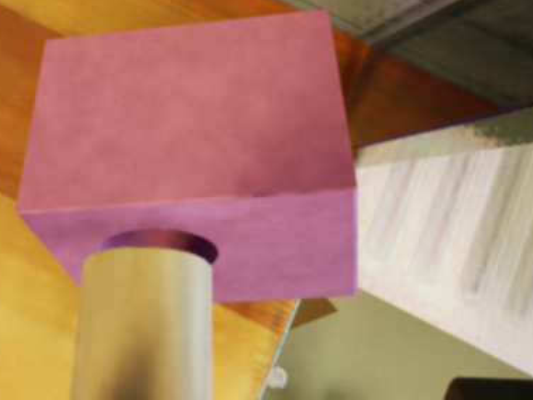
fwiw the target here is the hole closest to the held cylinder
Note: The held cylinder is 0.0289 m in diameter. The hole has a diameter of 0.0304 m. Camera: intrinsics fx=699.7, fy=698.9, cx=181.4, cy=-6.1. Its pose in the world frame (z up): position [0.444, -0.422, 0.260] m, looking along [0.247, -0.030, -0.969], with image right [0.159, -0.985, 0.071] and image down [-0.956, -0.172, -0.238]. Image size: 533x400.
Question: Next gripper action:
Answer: Swing the held cylinder's rear end 5.2 deg toward the camera, pivoting on its leading end. Move the held cylinder 2.5 mm right and 18.1 mm away from the camera. Then guide it straight in.
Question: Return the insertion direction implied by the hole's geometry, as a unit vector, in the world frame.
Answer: [0.88, 0.10, -0.47]
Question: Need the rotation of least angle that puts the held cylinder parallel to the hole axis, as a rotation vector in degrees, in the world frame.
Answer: [0, 5, 0]
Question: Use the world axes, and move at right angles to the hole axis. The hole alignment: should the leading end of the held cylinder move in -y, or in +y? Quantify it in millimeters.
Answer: -y, 4.1 mm
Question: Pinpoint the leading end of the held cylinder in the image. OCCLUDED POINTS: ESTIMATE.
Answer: [147, 264]
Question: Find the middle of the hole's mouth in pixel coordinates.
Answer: [158, 253]
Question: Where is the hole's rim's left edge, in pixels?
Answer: [98, 251]
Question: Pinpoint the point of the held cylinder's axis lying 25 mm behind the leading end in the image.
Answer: [141, 391]
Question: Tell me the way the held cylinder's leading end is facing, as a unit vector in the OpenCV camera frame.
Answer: [0.02, -0.80, 0.59]
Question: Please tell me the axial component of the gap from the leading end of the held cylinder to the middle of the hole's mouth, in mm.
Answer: 9.7 mm
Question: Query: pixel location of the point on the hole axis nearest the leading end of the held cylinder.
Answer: [157, 292]
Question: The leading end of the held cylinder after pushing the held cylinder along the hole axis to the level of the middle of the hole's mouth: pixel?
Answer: [149, 223]
